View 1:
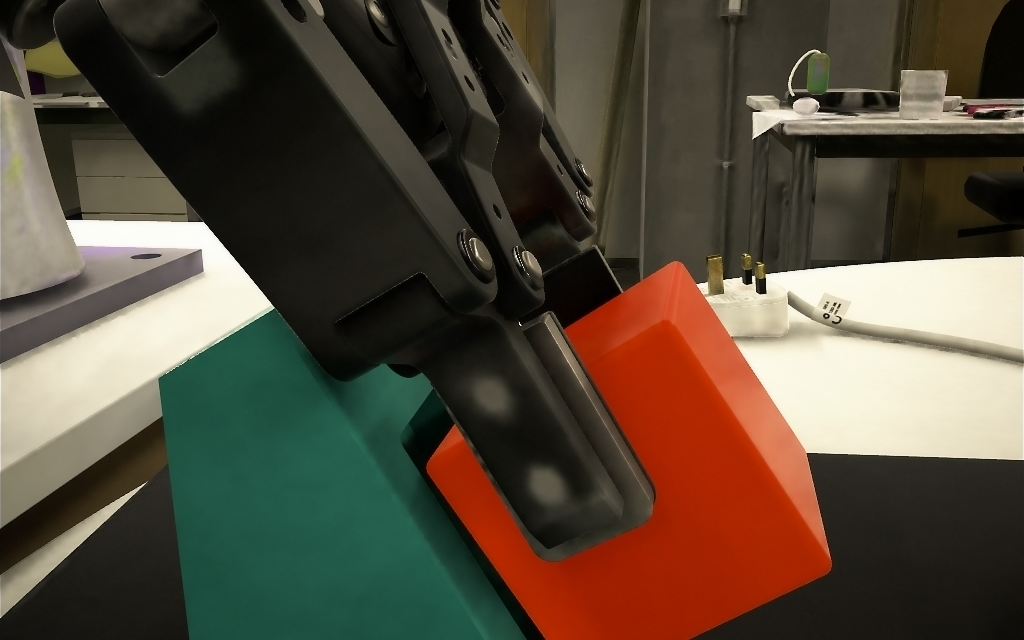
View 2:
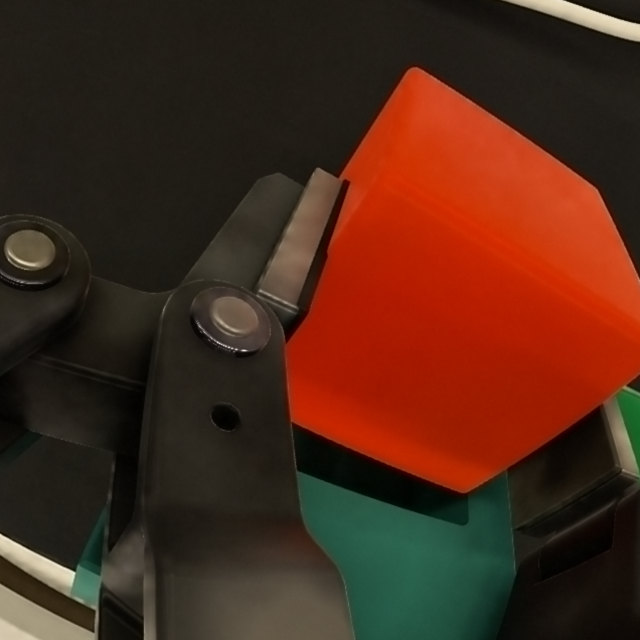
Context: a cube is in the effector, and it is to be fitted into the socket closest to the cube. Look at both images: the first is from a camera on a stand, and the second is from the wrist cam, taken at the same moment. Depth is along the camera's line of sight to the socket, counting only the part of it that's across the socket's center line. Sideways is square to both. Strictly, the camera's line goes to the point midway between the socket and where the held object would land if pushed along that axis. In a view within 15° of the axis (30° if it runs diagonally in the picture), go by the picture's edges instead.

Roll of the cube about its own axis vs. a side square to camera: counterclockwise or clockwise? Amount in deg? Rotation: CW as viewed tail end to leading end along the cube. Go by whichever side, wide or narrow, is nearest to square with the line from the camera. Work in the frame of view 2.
counterclockwise, 23.5°
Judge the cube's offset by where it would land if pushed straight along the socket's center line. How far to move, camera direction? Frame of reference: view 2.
6.4 mm toward the camera.
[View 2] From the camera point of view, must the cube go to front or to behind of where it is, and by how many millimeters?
To front, 6.4 mm
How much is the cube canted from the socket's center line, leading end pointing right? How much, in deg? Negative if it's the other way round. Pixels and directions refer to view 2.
-2.5
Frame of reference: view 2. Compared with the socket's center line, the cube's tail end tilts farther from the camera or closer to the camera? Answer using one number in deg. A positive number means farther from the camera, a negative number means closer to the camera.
-3.2
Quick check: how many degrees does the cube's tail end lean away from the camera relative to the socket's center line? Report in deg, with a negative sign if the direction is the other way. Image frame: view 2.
-3.2
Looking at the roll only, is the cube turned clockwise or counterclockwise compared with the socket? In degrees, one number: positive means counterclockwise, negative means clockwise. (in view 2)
-1.8
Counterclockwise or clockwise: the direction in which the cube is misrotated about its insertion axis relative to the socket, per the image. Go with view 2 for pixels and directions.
clockwise
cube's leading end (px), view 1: (527, 518)
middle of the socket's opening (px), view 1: (501, 494)
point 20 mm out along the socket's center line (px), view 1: (588, 451)
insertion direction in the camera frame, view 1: [-0.84, 0.46, 0.28]
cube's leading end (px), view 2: (375, 357)
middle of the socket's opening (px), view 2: (365, 385)
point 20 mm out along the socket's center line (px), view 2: (419, 323)
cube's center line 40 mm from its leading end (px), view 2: (495, 225)
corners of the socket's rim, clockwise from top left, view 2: (281, 261), (459, 349), (469, 528), (213, 434)
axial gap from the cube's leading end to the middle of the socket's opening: 2.2 mm
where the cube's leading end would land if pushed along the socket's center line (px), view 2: (369, 363)
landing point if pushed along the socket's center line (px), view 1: (518, 523)
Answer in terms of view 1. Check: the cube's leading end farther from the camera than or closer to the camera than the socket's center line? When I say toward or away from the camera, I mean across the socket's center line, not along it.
farther
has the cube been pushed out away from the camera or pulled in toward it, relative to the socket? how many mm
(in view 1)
pushed out away from the camera, 1.8 mm
